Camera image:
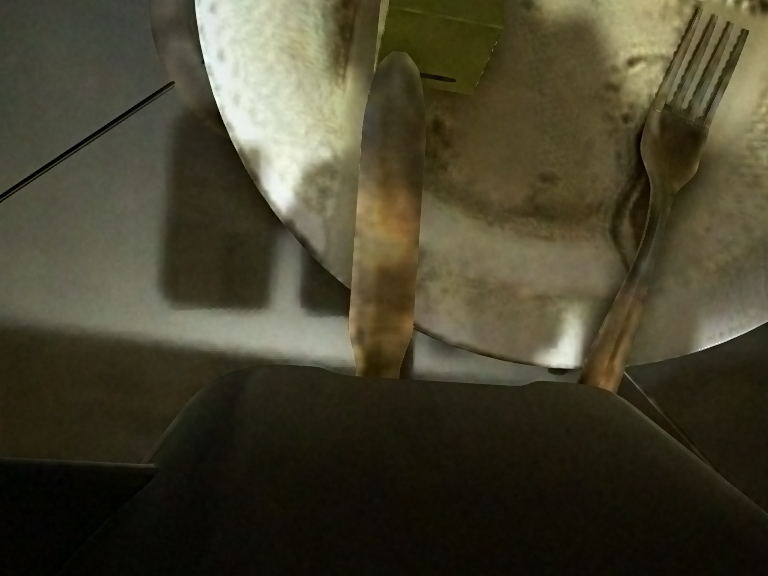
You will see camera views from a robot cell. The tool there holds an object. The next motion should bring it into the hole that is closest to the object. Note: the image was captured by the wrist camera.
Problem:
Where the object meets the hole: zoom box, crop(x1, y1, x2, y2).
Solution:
crop(190, 0, 540, 350)
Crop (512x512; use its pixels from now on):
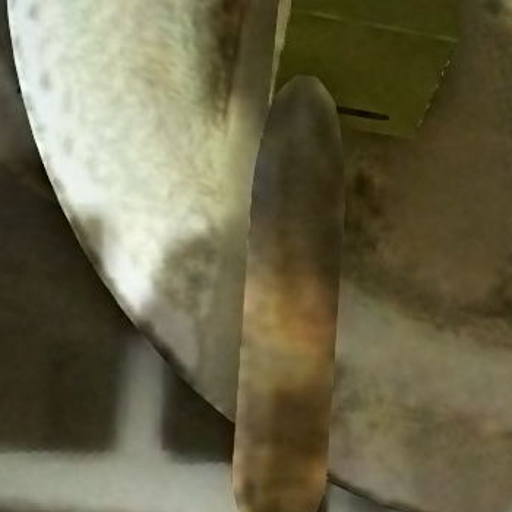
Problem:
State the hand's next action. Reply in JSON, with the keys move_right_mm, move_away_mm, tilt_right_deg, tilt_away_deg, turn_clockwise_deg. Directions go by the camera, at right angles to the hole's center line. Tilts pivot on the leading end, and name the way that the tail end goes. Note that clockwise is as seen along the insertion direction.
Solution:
{"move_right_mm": 8.5, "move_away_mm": 20.9, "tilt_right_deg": 1, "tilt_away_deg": -21, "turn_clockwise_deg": 0}
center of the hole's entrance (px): (347, 111)
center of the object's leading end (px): (307, 76)
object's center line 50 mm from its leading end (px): (286, 340)
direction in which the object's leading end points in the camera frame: [0.08, -1.00, 0.01]
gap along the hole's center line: 10.8 mm
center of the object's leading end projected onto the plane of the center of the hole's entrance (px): (310, 32)
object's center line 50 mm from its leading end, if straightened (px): (288, 309)
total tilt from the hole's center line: 21°
